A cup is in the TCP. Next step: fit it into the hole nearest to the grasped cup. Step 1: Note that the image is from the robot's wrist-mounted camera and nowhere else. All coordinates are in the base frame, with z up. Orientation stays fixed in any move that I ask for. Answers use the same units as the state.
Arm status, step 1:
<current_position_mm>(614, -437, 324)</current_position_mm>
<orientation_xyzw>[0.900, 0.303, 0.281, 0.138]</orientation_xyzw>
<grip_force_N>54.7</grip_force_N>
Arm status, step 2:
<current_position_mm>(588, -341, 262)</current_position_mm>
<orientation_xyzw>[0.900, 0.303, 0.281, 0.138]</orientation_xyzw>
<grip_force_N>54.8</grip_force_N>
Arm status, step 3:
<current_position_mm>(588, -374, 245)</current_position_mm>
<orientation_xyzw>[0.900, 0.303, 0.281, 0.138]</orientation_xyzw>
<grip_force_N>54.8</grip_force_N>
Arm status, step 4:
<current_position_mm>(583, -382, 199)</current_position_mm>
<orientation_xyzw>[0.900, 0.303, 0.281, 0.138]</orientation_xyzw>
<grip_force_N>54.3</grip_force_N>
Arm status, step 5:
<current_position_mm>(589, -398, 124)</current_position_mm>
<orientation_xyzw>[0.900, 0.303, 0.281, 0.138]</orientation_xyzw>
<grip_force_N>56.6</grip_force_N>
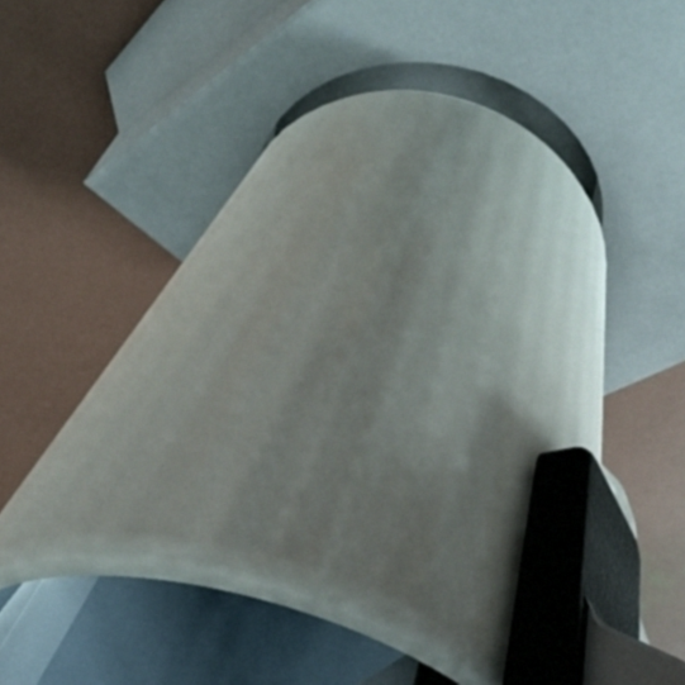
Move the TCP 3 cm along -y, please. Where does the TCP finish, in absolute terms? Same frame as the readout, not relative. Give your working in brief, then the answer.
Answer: Now at (589, -398, 124)
Move by (0, -30, 0)
x: 589 + 0 = 589
y: -398 - 30 = -428
z: 124 + 0 = 124
Final answer: (589, -428, 124)
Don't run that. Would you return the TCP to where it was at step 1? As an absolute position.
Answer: (614, -437, 324)
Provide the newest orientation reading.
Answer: [0.900, 0.303, 0.281, 0.138]
